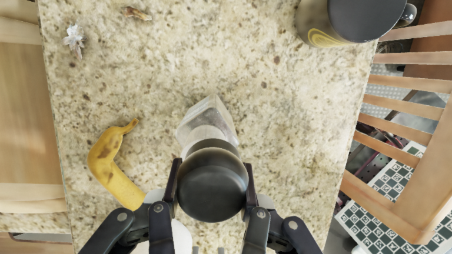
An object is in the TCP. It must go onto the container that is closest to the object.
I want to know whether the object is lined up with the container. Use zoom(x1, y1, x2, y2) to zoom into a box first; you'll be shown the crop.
zoom(160, 110, 300, 250)
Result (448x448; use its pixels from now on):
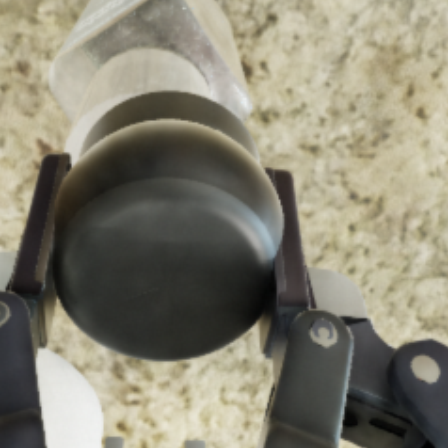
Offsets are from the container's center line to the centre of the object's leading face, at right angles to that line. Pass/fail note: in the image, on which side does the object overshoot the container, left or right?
Right
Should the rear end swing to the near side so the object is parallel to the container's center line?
Yes
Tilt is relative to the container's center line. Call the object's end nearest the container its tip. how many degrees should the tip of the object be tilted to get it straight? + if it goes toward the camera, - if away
-5°
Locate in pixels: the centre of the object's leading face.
(169, 172)
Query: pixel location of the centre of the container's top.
(142, 166)
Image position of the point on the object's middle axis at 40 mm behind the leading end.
(165, 273)
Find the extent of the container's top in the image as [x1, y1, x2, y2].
[63, 92, 220, 236]
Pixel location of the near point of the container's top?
(147, 91)
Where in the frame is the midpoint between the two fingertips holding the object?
(169, 181)
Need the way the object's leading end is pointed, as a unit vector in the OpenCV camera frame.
[-0.04, -0.37, 0.93]
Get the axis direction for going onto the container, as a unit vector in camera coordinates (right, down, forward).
[-0.04, -0.28, 0.96]
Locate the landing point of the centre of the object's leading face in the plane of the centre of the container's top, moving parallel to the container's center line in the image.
(169, 168)
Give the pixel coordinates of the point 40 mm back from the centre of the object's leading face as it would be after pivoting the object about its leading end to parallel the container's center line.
(166, 259)
